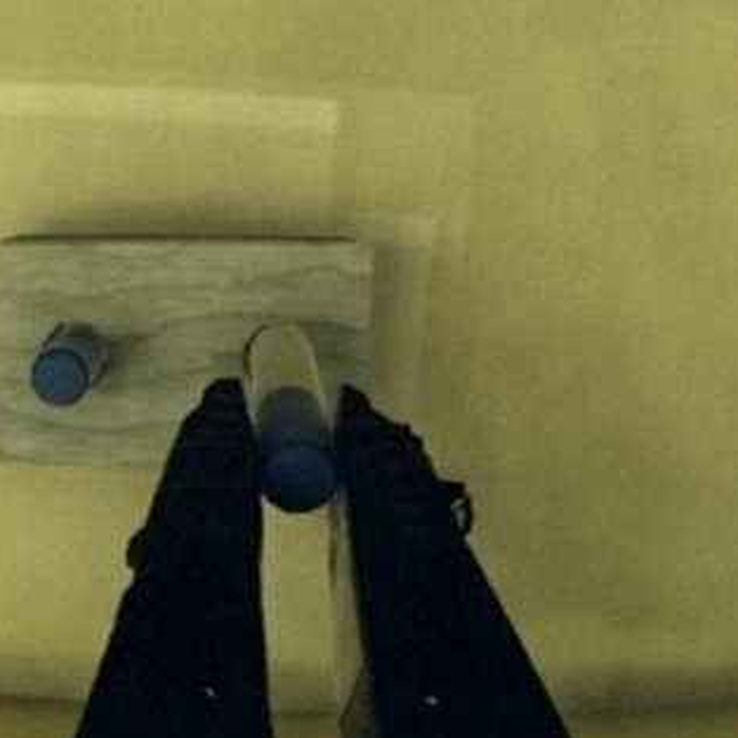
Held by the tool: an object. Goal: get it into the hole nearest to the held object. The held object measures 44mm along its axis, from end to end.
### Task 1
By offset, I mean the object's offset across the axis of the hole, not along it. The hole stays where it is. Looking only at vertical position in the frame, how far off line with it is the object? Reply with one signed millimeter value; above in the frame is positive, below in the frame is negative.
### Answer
+3 mm
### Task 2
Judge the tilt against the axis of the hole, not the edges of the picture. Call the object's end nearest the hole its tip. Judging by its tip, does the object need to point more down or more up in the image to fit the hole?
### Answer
down
